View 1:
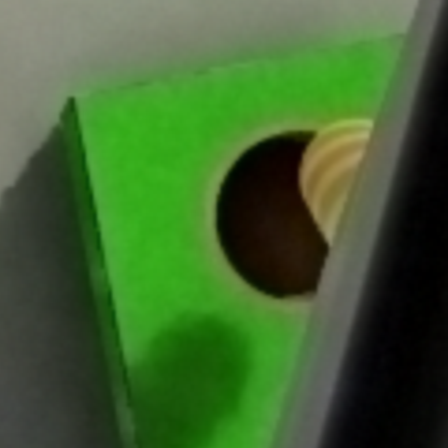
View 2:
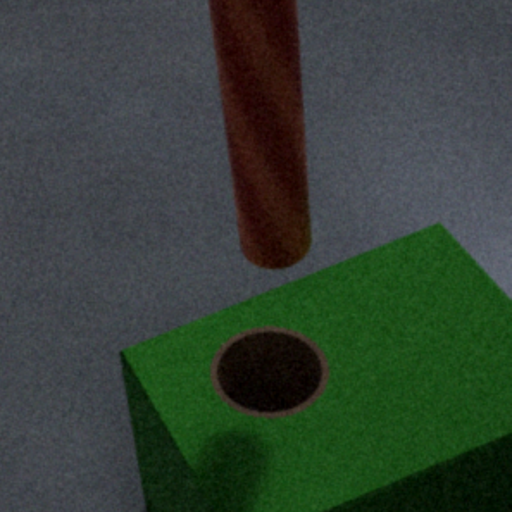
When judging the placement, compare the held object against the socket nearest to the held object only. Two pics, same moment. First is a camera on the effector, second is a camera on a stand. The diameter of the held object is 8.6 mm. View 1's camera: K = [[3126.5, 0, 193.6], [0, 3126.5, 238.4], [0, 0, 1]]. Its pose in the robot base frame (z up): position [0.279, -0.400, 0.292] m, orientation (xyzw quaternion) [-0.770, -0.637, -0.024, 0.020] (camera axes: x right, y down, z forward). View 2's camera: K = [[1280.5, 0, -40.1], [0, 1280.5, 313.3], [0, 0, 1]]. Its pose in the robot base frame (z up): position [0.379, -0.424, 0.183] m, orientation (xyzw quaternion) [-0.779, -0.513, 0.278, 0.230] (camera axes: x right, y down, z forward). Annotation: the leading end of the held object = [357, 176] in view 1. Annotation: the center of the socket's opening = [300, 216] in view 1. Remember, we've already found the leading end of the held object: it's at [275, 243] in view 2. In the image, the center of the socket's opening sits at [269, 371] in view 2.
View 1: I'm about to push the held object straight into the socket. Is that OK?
No. Tilt the held object's rear end 3.8° to the right and 4.0° toward the top of the picture, pivoting on its leading end. Shift the held object 2.1 mm to the left and 2.8 mm toward the bottom of the picture. Then push it straight in.
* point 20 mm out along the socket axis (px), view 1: [326, 214]
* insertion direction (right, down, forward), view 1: [-0.06, 0.00, 1.00]
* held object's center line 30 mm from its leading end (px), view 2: [259, 68]
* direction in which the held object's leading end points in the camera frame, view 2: [0.25, 0.57, 0.78]
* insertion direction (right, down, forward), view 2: [0.20, 0.64, 0.74]
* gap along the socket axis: 21.5 mm
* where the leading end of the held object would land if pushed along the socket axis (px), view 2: [278, 351]
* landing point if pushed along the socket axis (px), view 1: [326, 181]
